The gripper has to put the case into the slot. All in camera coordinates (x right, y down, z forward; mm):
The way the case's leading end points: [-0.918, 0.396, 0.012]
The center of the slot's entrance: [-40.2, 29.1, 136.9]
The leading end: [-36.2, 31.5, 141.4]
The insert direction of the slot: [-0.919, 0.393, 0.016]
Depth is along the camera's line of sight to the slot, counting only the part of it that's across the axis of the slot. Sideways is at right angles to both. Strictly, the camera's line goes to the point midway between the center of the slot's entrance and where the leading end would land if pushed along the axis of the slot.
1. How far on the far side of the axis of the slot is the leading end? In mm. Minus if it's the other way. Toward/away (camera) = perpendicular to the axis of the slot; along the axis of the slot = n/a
+4.8
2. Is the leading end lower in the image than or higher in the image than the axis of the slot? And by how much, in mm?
3.4 mm lower
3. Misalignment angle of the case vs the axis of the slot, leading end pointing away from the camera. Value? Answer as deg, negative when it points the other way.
0
